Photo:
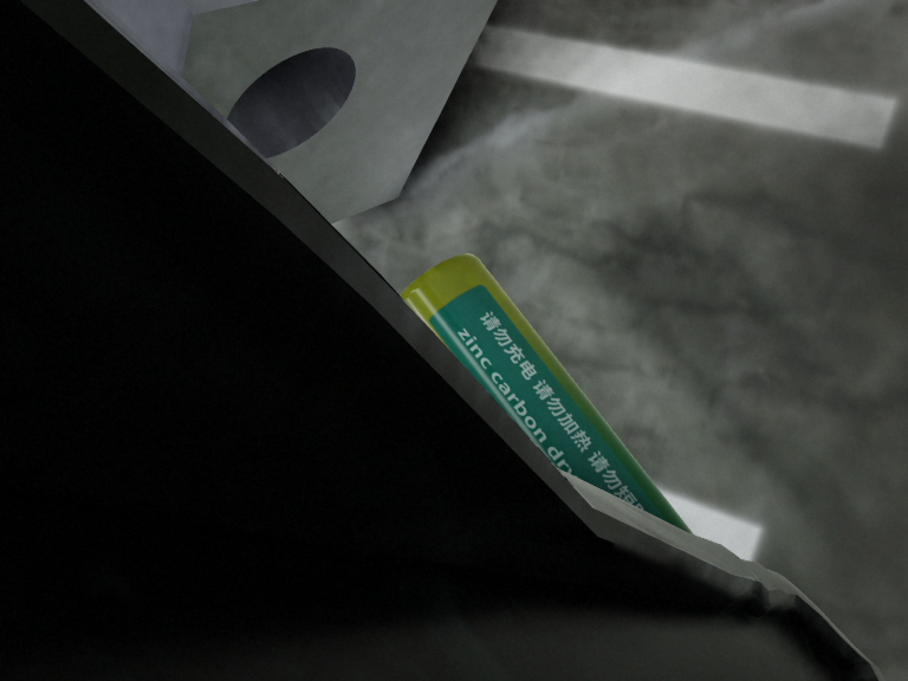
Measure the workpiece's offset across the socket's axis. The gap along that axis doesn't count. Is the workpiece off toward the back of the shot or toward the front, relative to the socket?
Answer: Toward the back
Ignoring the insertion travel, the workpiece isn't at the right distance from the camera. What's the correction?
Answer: Bring it closer to the camera.
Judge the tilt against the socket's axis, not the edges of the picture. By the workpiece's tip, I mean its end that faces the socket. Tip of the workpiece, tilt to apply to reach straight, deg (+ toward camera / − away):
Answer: 2°
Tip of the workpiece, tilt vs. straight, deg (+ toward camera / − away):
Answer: -2°
